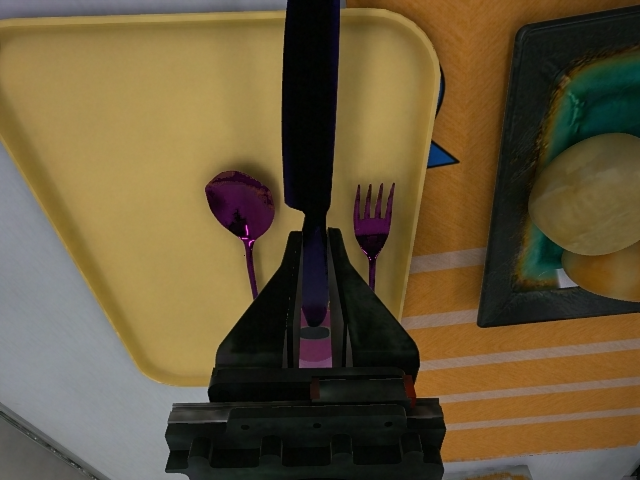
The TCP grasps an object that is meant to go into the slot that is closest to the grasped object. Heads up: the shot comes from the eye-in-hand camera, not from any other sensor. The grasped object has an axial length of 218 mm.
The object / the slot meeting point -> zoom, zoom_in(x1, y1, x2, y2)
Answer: zoom_in(260, 260, 360, 360)
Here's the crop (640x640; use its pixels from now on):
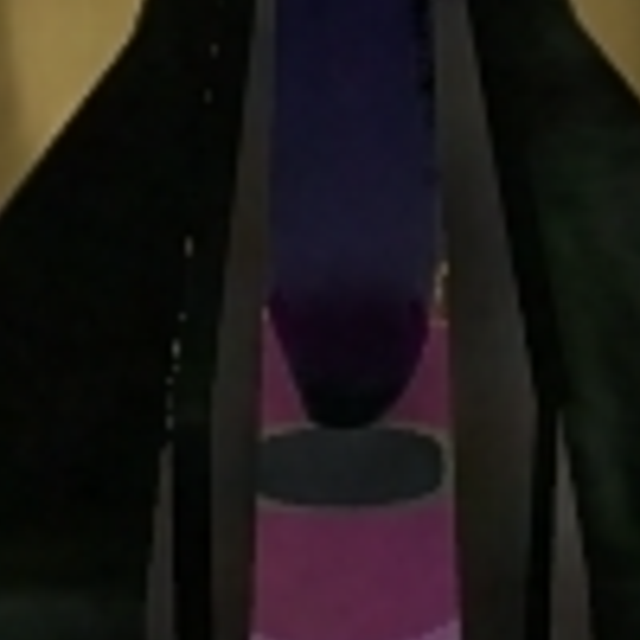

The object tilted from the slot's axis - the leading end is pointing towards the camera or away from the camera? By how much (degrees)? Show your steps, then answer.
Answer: Leading end at (345, 419)
50 mm back along its center line: (342, 148)
If it were straight, that would be at (323, 170)
The difference has a component of 21.0 px away from the camera
At about 10.48 px/mm, that's 21.0 / 10.48 = 2.0 mm
Its back end leans asin(2.0 / 50) = 2° that way, so its leading end points towards the camera
Answer: Towards, 2°

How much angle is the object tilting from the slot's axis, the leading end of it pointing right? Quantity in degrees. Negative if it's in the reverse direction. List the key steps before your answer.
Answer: Leading end at (345, 419)
50 mm back along its center line: (342, 148)
If it were straight, that would be at (323, 170)
The difference has a component of 20.8 px right
At about 11.97 px/mm, that's 20.8 / 11.97 = 1.7 mm
Its back end leans asin(1.7 / 50) = 2° that way, so its leading end points left
Answer: -2

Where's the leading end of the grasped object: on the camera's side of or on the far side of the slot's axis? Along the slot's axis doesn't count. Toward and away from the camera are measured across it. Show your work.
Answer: Leading end at (345, 419), slot at (345, 466)
Gap along the axis ≈ 0.3 mm
Pushed straight in, it lands at (345, 420)
Its miss has a component of 45.5 px away from the camera
Scale that way ≈ 9.56 px/mm
Offset = 45.5 / 9.56 = 4.8 mm
Answer: Far side

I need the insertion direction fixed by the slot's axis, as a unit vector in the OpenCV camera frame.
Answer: [0.02, 0.58, 0.81]

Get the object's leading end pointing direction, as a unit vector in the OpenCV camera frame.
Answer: [-0.01, 0.61, 0.79]

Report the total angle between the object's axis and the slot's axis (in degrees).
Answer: 3°
